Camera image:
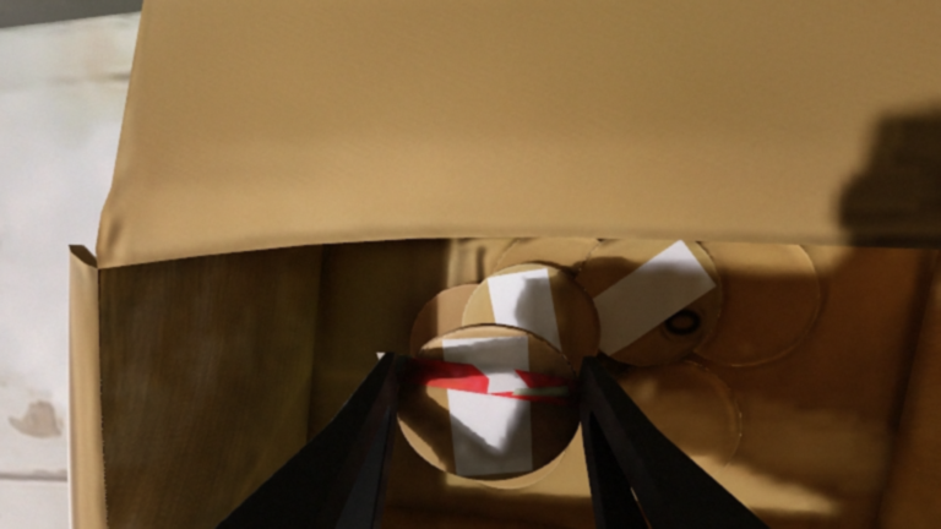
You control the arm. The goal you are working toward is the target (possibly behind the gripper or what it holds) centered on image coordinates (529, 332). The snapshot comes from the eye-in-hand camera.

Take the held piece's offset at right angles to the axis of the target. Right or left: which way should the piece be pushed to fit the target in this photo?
It should be pushed to the right.

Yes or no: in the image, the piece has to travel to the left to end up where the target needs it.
No

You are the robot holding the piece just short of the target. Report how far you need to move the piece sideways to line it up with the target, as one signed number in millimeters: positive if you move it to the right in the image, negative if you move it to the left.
+12 mm

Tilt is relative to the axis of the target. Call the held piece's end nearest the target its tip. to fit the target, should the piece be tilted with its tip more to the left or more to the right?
right

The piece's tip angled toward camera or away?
toward

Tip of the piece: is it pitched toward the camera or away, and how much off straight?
Toward, 13°

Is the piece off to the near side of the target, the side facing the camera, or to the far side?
far

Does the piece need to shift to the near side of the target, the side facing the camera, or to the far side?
near
